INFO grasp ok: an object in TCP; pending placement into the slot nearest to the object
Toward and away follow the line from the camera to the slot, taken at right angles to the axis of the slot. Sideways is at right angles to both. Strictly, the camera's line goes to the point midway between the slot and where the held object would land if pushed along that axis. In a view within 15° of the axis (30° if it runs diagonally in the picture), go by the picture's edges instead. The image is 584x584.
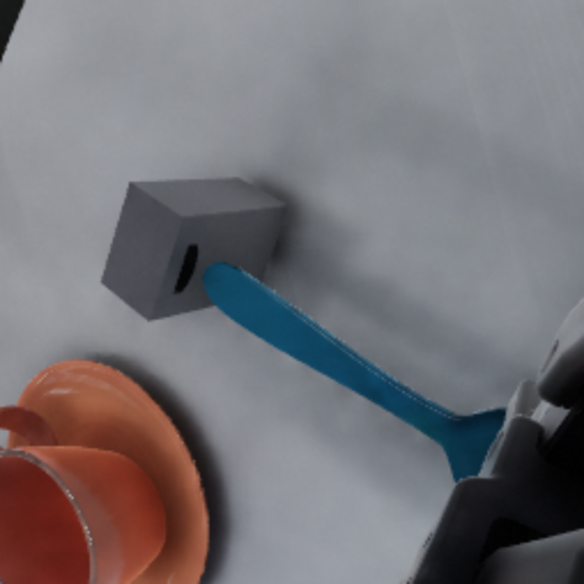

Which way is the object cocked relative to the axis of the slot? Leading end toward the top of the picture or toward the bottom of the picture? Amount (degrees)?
0°

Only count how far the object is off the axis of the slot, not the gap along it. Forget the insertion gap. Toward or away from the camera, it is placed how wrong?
Too far away from the camera

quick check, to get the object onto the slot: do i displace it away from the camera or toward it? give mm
toward the camera, 2.5 mm
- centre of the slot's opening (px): (187, 269)
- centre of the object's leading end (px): (206, 272)
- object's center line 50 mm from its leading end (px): (369, 374)
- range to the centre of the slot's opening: 18.9 cm
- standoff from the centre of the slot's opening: 3.6 mm
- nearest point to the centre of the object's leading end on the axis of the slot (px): (197, 275)
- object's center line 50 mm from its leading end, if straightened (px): (367, 375)
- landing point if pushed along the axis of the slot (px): (196, 265)
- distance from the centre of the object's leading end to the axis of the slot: 3.2 mm
